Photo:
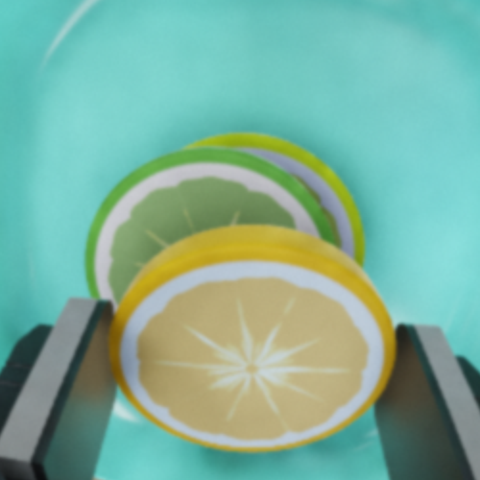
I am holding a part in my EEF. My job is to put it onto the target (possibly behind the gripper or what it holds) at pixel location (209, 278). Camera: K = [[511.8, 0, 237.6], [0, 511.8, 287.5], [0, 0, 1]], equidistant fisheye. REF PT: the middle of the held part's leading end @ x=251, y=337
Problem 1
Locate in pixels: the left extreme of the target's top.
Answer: x=82, y=269
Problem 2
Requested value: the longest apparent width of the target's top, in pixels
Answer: 256
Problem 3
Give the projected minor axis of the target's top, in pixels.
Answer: 228
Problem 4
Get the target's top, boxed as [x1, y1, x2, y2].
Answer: [84, 151, 339, 382]
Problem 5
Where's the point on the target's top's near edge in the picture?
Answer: x=217, y=149
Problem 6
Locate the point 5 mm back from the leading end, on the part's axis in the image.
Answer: x=251, y=356
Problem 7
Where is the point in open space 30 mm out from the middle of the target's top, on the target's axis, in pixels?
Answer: x=193, y=371
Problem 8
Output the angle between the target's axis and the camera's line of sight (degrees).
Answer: 26.4
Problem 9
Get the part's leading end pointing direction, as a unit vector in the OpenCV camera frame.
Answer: [0.02, -0.60, 0.80]
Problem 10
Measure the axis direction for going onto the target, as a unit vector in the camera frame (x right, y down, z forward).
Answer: [0.02, -0.45, 0.89]
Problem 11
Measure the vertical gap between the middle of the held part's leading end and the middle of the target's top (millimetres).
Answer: 9
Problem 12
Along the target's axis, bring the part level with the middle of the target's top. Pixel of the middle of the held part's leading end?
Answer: x=251, y=312
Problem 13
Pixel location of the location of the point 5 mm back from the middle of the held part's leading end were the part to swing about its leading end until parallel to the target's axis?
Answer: x=251, y=353
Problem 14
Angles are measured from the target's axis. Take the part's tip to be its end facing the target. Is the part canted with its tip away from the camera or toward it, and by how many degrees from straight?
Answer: Tip toward the camera, 9.9°
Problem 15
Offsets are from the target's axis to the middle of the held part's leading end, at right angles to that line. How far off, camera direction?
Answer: 7 mm too far from the camera.
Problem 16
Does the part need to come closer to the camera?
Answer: Yes.
